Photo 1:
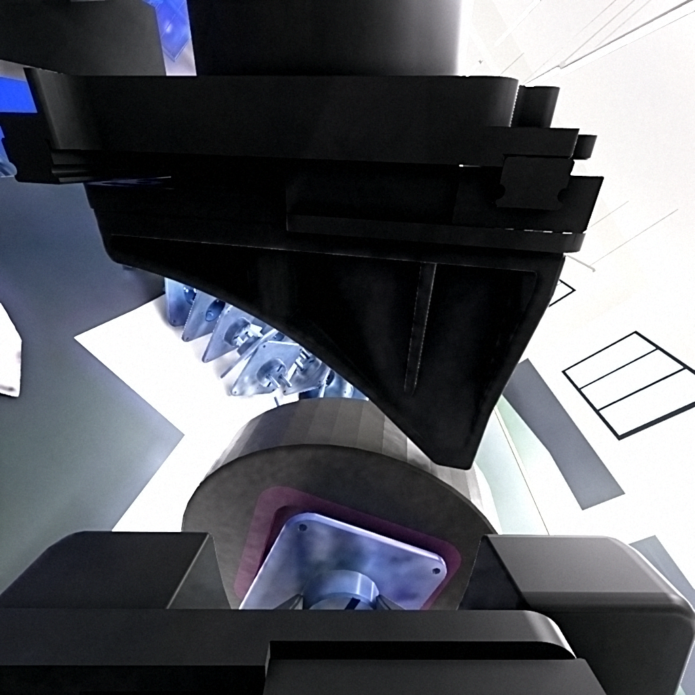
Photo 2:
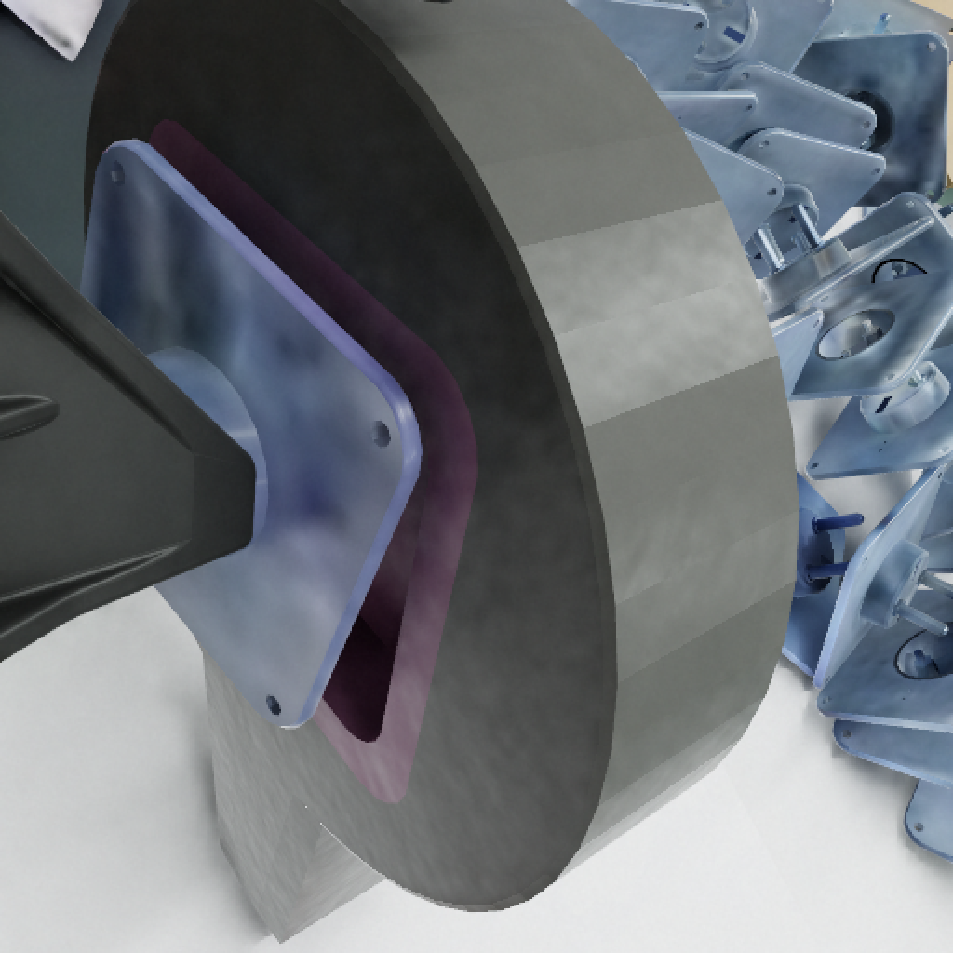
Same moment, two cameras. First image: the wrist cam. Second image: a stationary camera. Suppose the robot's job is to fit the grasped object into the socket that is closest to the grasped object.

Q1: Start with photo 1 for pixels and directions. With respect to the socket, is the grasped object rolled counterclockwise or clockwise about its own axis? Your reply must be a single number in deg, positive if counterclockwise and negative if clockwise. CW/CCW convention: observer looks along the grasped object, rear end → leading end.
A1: -8.0

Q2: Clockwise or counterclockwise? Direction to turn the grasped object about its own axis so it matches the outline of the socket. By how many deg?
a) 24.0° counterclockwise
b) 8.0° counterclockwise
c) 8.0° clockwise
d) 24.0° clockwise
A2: b

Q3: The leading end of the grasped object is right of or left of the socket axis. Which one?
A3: Right

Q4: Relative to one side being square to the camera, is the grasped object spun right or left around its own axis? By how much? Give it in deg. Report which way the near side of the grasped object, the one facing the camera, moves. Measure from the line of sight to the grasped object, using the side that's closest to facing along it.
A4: 25.3° right

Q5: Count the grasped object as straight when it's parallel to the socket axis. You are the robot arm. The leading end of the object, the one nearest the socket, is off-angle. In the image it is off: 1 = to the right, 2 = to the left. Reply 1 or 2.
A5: 2

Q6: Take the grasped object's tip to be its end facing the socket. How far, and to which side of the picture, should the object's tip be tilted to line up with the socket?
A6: 9.2° to the right

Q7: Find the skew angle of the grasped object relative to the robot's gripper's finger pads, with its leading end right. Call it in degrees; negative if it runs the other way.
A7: -0.8

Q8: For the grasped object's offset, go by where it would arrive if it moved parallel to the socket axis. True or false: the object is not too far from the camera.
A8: True

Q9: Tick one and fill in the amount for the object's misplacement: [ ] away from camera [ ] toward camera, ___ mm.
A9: Toward camera, 8.8 mm

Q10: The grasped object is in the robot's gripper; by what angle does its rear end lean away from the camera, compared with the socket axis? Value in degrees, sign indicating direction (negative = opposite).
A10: -4.5

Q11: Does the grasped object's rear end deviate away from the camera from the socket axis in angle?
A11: No
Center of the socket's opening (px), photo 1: (336, 577)
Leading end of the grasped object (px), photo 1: (340, 589)
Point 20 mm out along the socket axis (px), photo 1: (327, 629)
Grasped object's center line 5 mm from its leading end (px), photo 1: (340, 602)
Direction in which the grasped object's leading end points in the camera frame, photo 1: [-0.03, -0.36, 0.93]
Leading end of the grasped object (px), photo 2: (217, 446)
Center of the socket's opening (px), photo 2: (274, 472)
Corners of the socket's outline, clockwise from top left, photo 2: (169, 165), (439, 421), (374, 766), (174, 503)
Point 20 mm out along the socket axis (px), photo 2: (149, 514)
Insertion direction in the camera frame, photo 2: [0.77, -0.30, 0.56]
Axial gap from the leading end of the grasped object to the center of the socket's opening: 9.8 mm
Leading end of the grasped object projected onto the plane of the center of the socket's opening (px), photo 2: (278, 427)
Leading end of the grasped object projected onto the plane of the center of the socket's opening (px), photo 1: (343, 565)
